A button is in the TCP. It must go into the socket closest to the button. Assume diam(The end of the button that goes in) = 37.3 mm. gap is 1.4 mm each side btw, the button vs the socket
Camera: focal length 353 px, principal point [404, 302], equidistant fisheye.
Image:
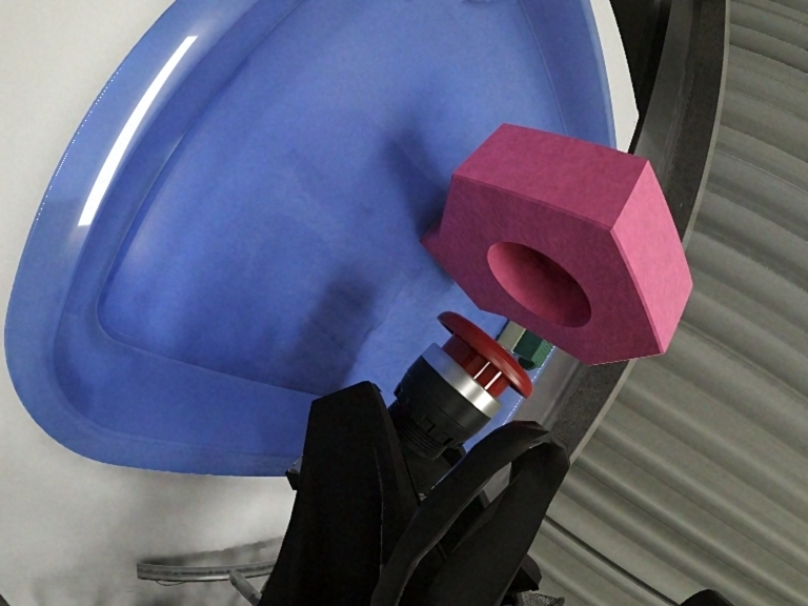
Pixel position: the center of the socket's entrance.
[537, 287]
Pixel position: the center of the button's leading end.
[495, 343]
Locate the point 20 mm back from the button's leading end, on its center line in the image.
[450, 392]
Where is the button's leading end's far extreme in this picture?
[492, 347]
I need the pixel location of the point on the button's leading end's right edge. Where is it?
[533, 377]
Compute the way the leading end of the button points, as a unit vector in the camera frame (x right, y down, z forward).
[0.67, -0.74, 0.02]
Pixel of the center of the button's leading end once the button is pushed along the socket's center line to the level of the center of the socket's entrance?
[536, 287]
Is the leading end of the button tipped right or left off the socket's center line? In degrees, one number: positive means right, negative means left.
4
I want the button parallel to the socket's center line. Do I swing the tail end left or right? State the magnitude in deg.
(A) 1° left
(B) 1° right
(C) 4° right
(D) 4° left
C
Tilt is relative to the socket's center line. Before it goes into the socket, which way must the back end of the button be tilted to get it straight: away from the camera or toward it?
The back end must be tilted 9° toward the camera.
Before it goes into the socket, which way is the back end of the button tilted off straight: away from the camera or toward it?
The back end is tilted 9° away from the camera.
